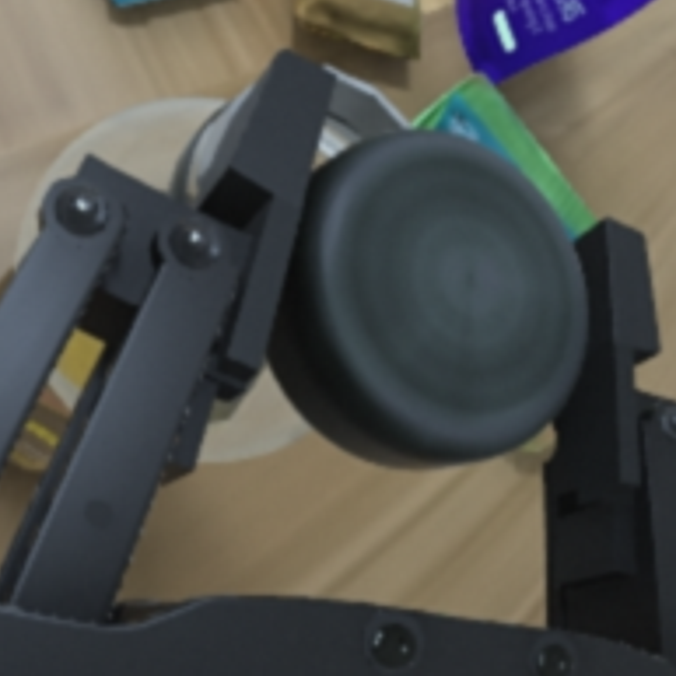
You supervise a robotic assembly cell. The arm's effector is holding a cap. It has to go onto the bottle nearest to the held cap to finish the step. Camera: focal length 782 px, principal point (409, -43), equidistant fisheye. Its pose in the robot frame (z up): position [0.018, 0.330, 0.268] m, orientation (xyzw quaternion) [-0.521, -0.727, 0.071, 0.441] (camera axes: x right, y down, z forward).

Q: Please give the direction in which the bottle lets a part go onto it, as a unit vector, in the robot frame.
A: [0.00, 0.00, -1.00]
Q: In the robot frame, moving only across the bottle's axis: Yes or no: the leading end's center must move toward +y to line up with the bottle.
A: No
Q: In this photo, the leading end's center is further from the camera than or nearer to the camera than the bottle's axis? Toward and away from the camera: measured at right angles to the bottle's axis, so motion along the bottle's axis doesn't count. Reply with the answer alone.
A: Nearer
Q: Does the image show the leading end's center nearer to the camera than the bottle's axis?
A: Yes
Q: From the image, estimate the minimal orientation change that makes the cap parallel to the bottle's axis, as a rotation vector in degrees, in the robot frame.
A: [-1, -2, 0]
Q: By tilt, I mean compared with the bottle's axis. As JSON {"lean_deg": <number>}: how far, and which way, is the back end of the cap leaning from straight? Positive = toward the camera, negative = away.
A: {"lean_deg": 2}
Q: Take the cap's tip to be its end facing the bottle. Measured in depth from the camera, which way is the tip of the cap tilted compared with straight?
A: Away from the camera
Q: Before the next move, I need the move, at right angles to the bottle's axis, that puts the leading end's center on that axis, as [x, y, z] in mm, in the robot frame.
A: [-20.2, -7.7, 0.0]
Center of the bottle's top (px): (337, 174)
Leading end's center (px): (407, 307)
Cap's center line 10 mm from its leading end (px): (455, 287)
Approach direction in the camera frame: [-0.57, 0.56, 0.60]
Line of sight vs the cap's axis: 36°
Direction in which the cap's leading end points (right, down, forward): [-0.54, 0.56, 0.63]
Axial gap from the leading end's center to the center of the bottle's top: 8.7 mm
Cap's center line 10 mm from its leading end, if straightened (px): (457, 285)
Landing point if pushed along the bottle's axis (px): (370, 322)
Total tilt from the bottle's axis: 2°
